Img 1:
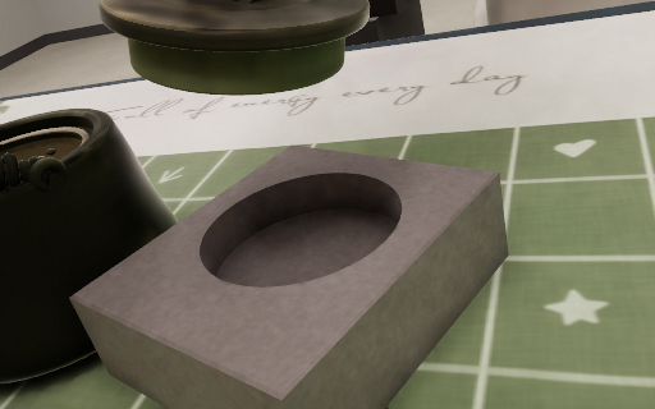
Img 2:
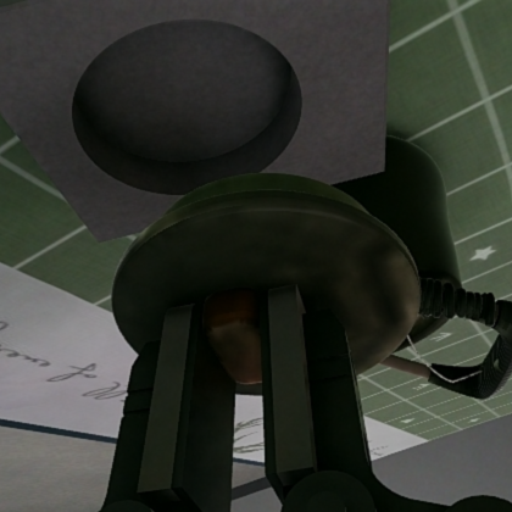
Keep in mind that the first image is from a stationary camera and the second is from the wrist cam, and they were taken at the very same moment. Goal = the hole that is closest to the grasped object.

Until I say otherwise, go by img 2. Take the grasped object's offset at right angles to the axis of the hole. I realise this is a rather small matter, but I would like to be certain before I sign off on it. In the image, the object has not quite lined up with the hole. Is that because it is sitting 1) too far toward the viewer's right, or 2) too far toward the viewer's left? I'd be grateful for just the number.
1
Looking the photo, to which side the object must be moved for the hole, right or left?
Left
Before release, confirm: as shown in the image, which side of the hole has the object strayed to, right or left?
Right
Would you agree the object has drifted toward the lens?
Yes
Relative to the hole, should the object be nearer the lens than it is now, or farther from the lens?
Farther
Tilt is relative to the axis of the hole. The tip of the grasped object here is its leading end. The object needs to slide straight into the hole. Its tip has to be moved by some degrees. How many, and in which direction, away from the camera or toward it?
11.7 degrees, toward the camera.
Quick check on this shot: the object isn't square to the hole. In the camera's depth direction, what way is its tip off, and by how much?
Away from the camera, 11.7°
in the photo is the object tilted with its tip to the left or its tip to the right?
right
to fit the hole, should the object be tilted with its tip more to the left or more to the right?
left
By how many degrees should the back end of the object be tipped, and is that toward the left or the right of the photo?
9.1°, toward the right.
